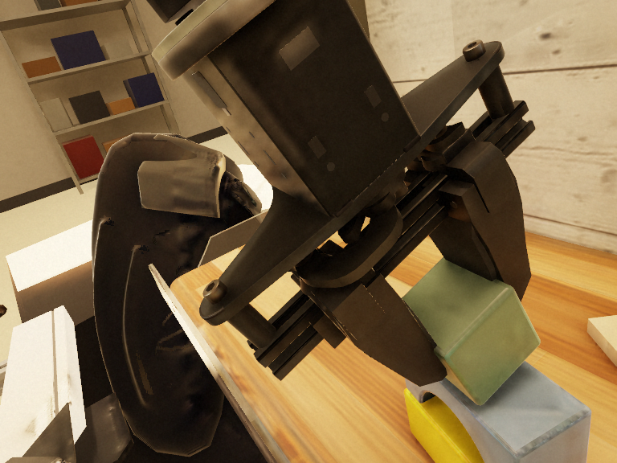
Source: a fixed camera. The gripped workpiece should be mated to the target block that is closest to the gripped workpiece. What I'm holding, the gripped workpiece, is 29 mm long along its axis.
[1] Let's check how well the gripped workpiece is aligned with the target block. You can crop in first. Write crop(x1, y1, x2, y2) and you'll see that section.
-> crop(277, 123, 617, 463)
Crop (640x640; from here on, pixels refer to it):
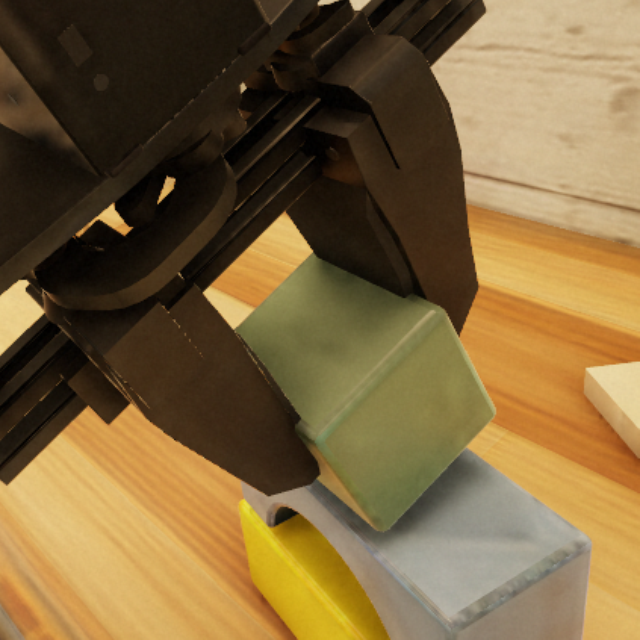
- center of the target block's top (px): [380, 458]
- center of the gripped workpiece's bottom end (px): [379, 429]
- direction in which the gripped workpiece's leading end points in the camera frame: [0.56, 0.68, 0.47]
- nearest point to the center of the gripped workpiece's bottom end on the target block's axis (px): [377, 428]
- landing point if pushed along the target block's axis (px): [381, 459]
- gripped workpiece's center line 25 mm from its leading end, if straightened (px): [371, 317]
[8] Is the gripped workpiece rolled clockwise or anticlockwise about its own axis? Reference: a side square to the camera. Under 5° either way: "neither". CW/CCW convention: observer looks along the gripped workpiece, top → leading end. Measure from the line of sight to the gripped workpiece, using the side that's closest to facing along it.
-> anticlockwise
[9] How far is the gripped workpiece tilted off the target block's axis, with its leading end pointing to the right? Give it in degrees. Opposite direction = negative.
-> +17
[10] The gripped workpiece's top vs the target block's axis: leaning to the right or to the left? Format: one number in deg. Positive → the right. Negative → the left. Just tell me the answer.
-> -17
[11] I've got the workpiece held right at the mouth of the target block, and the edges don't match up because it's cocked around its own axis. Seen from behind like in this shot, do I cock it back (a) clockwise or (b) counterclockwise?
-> a
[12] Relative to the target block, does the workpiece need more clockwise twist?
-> Yes.
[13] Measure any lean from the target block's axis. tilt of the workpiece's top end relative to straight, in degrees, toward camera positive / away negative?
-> +14°
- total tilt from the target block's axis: 22°
